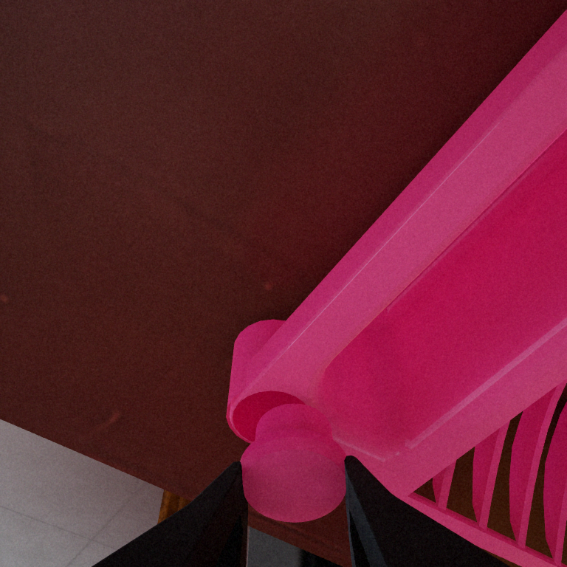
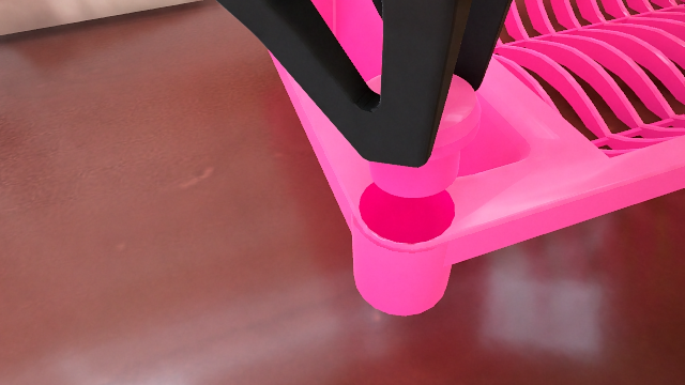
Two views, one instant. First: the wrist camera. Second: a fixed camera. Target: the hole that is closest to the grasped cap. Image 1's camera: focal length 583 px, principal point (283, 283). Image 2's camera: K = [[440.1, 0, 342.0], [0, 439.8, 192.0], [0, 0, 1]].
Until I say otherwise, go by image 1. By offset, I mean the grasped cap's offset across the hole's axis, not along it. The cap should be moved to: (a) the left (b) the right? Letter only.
a

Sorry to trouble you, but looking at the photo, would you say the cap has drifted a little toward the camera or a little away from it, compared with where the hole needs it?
toward

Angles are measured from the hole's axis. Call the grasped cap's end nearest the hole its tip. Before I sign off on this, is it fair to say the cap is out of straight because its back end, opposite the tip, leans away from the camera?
No

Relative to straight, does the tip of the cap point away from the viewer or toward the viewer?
away
